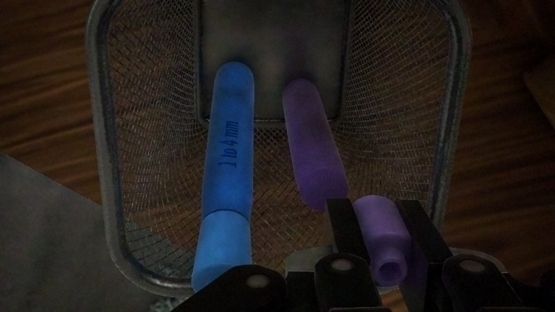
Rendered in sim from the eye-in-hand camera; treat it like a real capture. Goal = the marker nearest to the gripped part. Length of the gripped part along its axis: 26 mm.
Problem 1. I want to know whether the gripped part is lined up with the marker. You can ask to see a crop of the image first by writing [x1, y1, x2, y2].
[250, 92, 470, 312]
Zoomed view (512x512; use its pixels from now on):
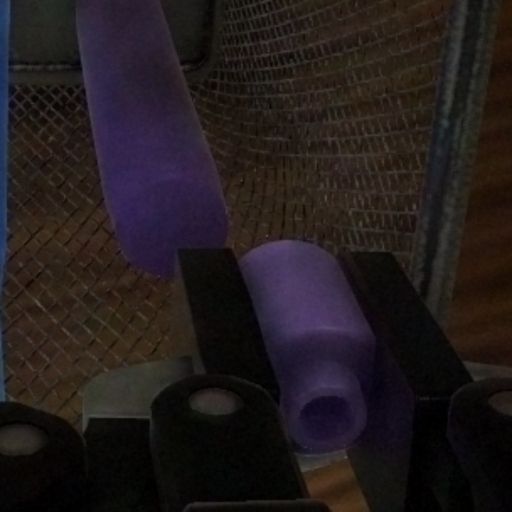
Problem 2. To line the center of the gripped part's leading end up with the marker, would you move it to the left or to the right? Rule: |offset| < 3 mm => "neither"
Left
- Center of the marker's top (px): (172, 229)
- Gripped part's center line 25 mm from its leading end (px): (323, 414)
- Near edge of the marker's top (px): (158, 179)
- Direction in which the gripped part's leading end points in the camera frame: [-0.02, -0.44, 0.90]
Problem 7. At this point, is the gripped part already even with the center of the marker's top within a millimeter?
No
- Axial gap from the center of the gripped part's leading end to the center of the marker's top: 18.1 mm
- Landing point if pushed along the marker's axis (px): (260, 223)
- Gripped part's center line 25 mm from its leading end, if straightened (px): (324, 412)
